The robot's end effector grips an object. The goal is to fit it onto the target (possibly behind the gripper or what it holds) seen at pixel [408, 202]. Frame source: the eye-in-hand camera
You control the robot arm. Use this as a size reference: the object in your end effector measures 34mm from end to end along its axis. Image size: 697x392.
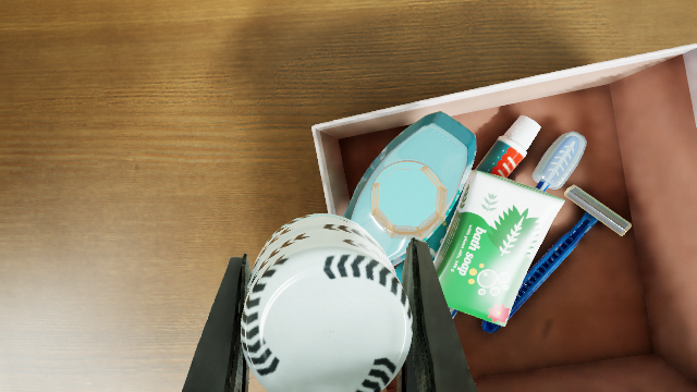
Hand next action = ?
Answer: Tilt the object's back end 11.7 degrees left and 3.2 degrees up in the image, pivoting on its leading end. Shift the object 22.5 mm right and 15.3 mm up in the image. Then guide it straight on.
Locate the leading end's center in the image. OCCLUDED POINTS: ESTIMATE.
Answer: [321, 277]
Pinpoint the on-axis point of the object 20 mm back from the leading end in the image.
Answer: [324, 305]
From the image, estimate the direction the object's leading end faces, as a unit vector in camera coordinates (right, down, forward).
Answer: [-0.10, -0.12, 0.99]
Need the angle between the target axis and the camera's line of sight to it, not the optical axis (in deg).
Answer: 4.9
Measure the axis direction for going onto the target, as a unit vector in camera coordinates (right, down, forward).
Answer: [0.11, -0.07, 0.99]
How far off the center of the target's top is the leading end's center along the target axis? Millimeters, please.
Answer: Hard to tell when looking along the axis: about 39 to 55 mm. A look from the side would help.
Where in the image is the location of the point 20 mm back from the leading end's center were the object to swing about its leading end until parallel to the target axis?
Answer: [305, 300]
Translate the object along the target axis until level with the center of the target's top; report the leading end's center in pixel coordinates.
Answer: [341, 247]
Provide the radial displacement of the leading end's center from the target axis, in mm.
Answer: 27.2
